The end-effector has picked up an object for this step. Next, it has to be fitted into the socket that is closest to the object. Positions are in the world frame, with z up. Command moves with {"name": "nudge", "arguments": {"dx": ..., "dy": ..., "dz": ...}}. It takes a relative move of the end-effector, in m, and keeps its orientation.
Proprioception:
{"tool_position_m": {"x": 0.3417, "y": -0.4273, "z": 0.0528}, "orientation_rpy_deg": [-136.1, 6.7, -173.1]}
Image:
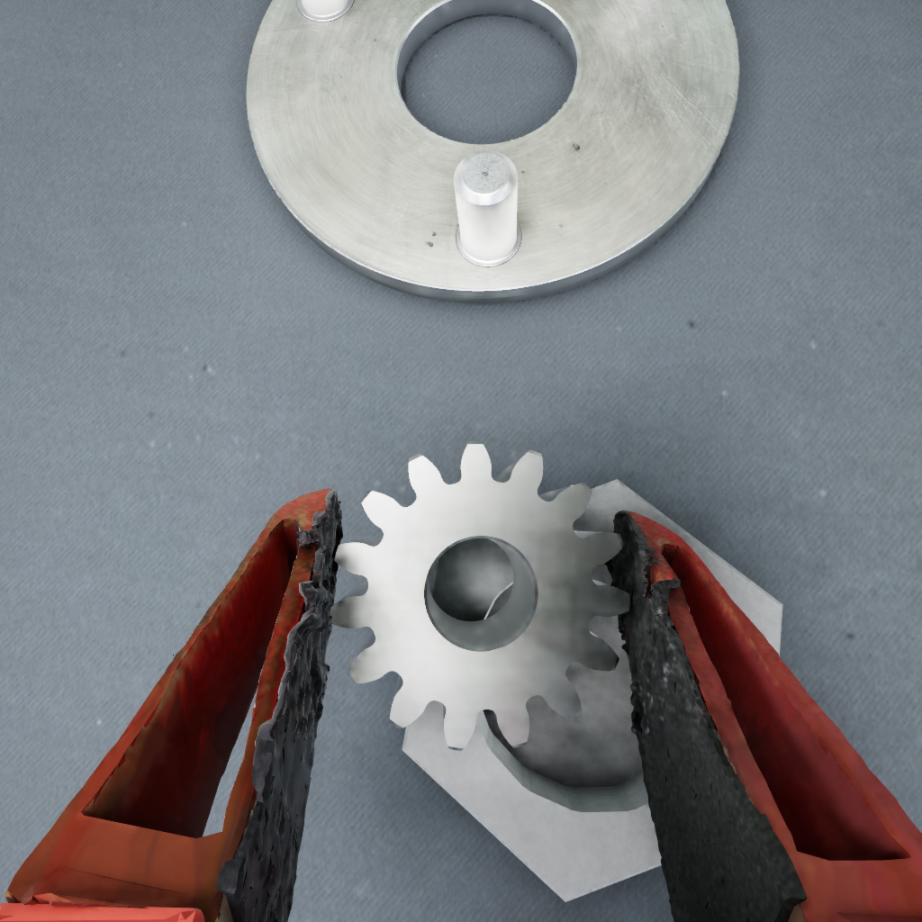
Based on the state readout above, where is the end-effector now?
{"x": 0.3417, "y": -0.4273, "z": 0.0528}
